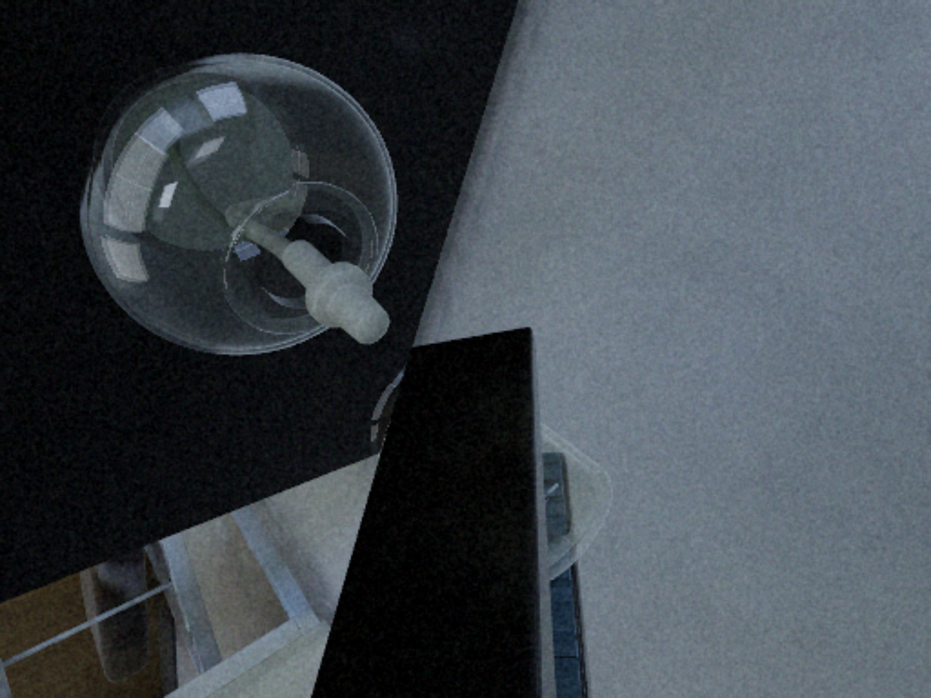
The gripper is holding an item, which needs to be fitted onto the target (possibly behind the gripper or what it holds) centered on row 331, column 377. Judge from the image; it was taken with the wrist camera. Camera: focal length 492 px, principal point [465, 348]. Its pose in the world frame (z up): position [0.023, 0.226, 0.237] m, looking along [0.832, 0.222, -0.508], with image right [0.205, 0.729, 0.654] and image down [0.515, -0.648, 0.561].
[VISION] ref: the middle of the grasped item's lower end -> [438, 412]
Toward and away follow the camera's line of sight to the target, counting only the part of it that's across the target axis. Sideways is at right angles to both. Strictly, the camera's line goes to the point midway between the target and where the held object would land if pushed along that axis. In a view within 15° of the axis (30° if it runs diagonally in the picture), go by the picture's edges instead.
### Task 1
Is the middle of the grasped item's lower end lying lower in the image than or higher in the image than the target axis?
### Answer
Lower
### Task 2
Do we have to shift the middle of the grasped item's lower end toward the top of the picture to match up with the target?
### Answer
Yes
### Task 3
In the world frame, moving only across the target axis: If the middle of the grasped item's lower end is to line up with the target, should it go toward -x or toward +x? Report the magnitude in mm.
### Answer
-x, 3 mm
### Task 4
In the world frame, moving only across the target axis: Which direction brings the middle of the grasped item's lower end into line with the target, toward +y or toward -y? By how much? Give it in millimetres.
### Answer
+y, 3 mm
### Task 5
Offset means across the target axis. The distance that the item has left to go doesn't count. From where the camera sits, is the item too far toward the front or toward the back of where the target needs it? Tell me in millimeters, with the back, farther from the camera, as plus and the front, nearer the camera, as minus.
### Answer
+3 mm
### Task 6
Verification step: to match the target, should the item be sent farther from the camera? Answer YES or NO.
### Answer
NO
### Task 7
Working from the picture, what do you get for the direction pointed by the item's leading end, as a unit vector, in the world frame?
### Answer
[0.27, 0.00, -0.96]
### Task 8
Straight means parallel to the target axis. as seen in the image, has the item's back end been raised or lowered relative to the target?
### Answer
it's been raised.
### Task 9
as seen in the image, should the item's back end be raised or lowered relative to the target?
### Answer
it should be lowered.
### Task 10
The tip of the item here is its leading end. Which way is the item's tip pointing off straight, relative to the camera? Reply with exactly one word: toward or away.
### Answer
away
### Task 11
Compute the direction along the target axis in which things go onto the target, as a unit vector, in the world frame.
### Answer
[0.00, 0.00, -1.00]
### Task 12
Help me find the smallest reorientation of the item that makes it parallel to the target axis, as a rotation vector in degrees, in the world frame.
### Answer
[0, 16, 0]
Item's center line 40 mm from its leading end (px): [565, 531]
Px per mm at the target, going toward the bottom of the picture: 4.0
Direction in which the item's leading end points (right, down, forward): [-0.57, -0.40, 0.71]
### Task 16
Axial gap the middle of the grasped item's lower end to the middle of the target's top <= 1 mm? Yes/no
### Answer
No
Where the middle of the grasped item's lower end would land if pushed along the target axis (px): [372, 346]
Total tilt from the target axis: 16 deg
